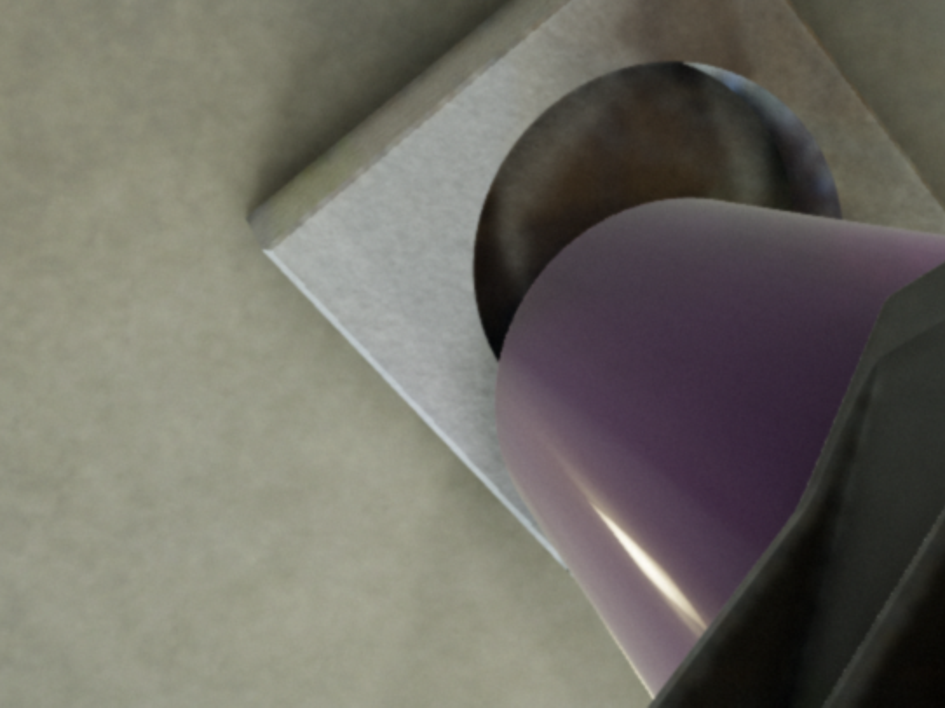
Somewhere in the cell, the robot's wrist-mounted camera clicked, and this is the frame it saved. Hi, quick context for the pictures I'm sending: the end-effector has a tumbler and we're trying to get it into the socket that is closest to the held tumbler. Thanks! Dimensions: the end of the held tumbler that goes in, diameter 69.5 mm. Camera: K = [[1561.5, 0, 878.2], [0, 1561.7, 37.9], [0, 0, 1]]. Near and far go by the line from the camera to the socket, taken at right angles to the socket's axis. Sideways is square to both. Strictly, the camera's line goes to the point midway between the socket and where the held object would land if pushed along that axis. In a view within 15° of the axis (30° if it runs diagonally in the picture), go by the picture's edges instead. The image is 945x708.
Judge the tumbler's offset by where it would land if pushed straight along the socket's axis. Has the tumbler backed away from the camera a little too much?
Yes
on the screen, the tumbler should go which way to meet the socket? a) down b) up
b
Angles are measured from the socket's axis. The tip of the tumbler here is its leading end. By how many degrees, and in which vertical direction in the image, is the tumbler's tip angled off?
2° down
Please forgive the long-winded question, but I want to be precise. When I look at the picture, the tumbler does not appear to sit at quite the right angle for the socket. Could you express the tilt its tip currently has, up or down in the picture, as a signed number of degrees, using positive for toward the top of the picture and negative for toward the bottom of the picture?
-2°
